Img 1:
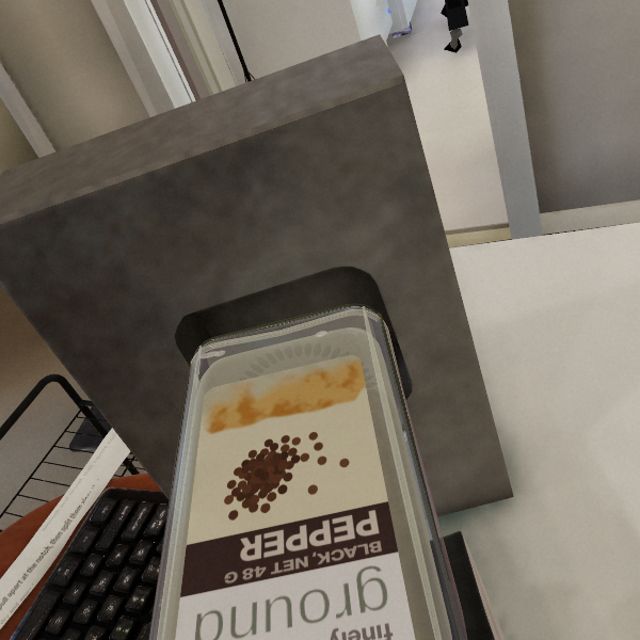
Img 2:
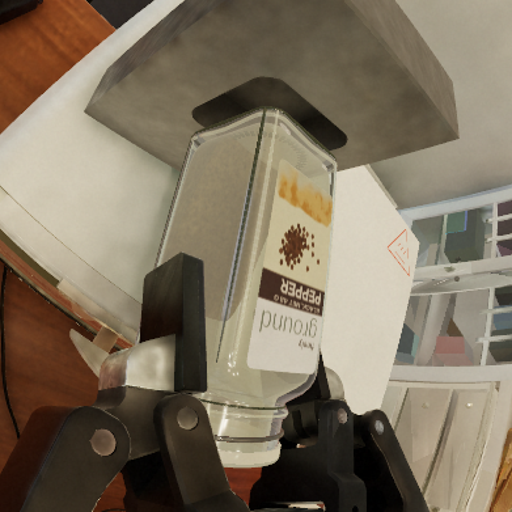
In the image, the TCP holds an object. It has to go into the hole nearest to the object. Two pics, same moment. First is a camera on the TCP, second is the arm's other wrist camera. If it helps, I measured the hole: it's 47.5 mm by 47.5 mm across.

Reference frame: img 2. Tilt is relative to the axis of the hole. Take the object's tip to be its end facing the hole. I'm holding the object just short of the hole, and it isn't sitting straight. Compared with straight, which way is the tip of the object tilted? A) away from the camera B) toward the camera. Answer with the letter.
A
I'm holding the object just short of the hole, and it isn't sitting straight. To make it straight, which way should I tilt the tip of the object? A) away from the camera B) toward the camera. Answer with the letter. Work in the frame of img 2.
B
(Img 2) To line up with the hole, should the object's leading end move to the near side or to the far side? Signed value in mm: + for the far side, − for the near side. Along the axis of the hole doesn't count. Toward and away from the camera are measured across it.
-1
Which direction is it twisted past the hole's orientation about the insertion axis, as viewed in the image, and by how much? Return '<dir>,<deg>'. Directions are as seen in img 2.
clockwise,4.7
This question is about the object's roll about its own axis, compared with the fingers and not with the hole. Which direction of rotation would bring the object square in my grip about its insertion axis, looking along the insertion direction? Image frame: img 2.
Counterclockwise
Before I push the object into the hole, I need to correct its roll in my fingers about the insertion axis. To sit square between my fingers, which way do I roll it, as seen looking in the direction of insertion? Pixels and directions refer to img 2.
Counterclockwise
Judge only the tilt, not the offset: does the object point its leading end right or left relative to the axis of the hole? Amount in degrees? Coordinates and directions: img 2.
2.5° left
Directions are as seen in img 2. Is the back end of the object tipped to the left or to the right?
right
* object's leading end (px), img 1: (304, 388)
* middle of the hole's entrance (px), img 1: (299, 365)
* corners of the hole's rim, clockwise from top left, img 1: (161, 322), (367, 256), (419, 402), (243, 452)
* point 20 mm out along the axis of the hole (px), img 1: (304, 431)
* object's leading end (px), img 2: (265, 147)
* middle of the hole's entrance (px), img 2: (268, 128)
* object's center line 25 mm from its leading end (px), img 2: (253, 209)
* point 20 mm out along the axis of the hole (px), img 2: (257, 175)
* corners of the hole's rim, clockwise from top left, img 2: (183, 113), (270, 69), (356, 143), (266, 168)
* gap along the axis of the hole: 8 mm
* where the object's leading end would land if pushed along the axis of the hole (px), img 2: (268, 129)
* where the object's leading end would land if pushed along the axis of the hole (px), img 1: (302, 365)
